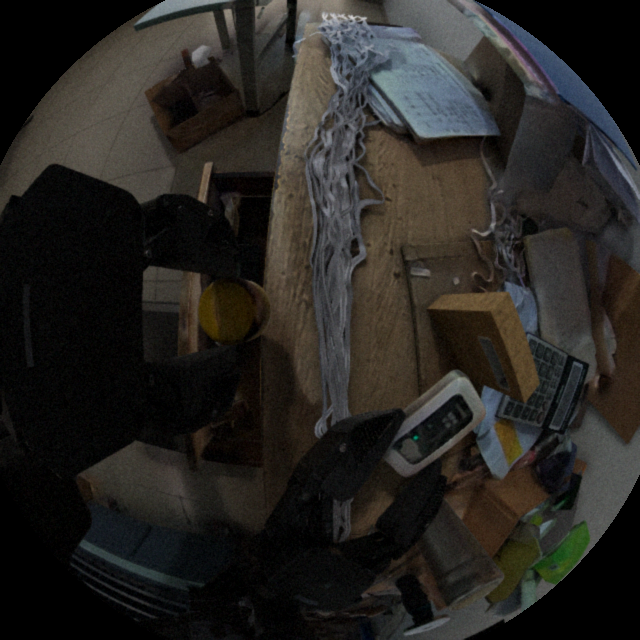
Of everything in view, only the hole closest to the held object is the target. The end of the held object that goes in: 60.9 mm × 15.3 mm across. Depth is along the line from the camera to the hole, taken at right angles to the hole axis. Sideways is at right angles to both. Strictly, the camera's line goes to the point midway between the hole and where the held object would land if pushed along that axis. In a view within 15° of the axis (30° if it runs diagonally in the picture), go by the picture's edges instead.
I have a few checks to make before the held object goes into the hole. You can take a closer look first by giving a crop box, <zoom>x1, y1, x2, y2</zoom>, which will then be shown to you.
<zoom>350, 310, 560, 520</zoom>
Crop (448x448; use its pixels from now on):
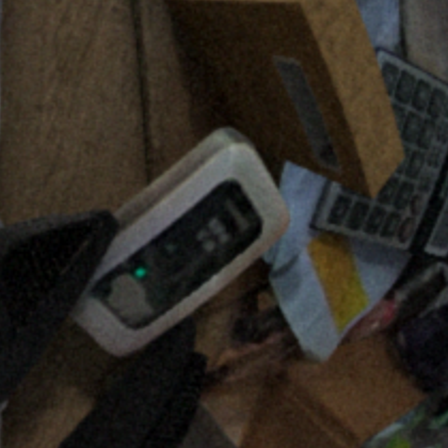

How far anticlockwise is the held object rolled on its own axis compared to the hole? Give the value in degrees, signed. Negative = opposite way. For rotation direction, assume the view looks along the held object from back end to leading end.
2

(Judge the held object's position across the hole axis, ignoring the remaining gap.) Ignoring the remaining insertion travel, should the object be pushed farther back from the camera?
Yes.

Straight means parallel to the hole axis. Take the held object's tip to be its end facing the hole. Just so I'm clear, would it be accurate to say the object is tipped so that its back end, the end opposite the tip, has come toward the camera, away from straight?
No
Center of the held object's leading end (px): (265, 172)
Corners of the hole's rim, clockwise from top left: (274, 60), (300, 65), (341, 170), (317, 160)
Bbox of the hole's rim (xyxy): [274, 60, 341, 170]
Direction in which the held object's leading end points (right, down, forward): [0.77, -0.63, -0.10]
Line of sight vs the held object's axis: 79°
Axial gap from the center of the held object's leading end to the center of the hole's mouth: 3.46 cm
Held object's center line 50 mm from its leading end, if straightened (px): (176, 256)
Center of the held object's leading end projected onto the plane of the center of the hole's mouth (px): (316, 116)
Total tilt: 8°
